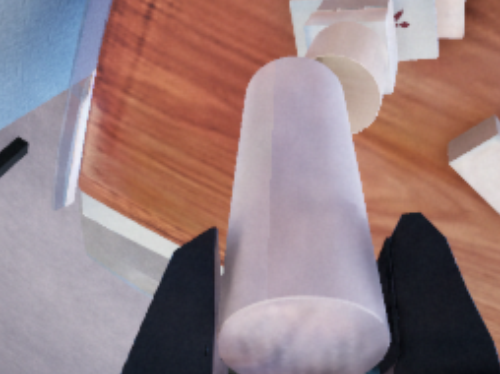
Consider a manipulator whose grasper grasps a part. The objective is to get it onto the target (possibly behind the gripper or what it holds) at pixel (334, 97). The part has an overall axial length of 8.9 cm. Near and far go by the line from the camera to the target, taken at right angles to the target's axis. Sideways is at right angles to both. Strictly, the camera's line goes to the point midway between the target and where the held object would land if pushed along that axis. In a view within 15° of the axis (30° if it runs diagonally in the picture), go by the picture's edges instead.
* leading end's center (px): x=294, y=100
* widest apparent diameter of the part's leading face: 98 px
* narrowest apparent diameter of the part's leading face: 84 px
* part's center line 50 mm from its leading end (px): x=297, y=208
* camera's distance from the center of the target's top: 17.1 cm
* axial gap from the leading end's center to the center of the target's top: 9 mm
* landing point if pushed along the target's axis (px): x=301, y=86
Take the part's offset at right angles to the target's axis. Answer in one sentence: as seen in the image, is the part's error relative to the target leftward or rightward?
Its error is leftward.
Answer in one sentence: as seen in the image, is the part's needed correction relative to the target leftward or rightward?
Its needed correction is rightward.
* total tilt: 14°
